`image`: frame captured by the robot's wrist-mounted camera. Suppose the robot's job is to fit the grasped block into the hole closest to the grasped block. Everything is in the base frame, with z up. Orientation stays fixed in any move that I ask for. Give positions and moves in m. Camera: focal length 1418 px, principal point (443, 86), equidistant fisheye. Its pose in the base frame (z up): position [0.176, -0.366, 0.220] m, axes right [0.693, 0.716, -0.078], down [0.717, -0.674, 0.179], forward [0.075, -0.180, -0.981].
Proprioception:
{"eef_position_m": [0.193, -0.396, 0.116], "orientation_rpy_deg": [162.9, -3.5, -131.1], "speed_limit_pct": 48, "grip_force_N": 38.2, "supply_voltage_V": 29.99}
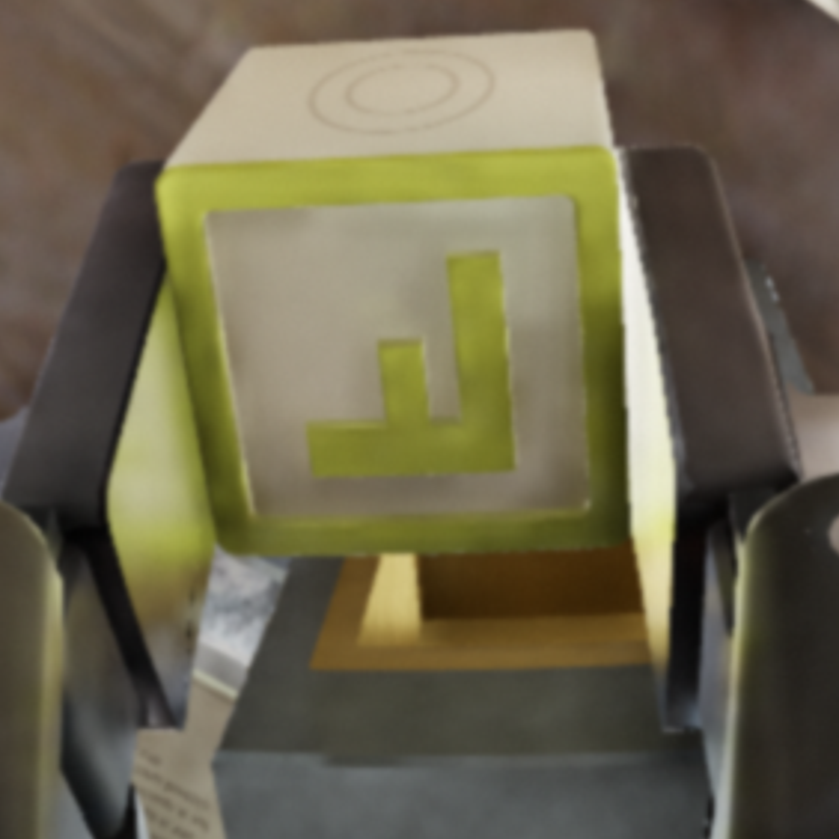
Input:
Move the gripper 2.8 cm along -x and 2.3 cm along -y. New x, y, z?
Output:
[0.165, -0.419, 0.116]
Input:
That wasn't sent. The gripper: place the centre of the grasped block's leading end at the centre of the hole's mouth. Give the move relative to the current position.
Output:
[0.015, 0.000, -0.004]
